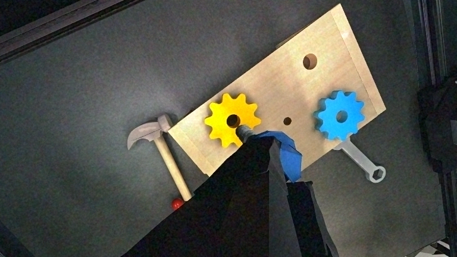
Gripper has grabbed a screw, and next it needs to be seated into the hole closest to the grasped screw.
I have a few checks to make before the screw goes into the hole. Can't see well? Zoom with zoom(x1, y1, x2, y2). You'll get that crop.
zoom(170, 80, 270, 180)
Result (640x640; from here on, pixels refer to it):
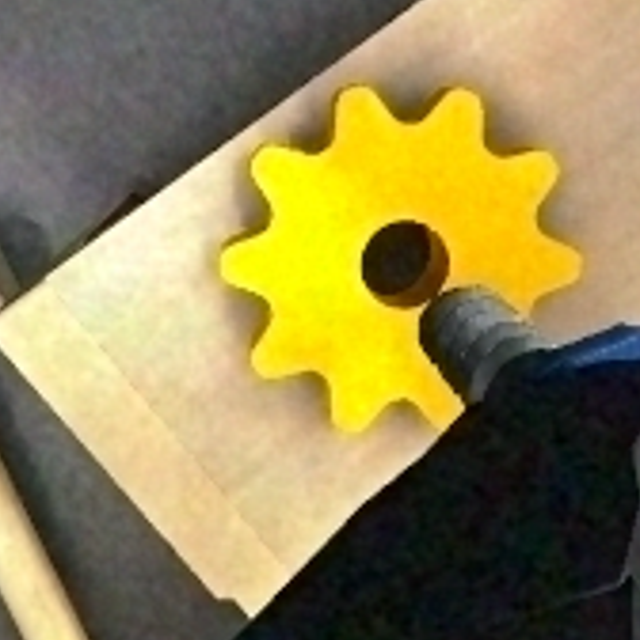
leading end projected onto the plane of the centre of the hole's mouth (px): (416, 283)
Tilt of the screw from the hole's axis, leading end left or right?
left
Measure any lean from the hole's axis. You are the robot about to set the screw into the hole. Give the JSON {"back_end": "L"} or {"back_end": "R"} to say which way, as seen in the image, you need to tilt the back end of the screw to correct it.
{"back_end": "L"}
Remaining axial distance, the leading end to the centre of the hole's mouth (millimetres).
Hard to tell from nearly end-on: probably 24 to 41 mm. A look from the side would settle it.
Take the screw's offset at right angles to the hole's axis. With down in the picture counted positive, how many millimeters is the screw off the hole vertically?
3 mm
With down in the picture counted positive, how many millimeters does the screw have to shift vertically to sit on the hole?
-3 mm
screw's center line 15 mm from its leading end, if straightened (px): (486, 356)
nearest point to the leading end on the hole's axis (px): (443, 304)
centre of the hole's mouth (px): (405, 265)
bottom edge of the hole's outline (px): (404, 309)
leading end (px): (457, 326)
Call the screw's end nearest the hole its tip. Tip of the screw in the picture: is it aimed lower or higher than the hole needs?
higher
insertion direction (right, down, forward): [-0.13, -0.21, 0.97]
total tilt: 11°
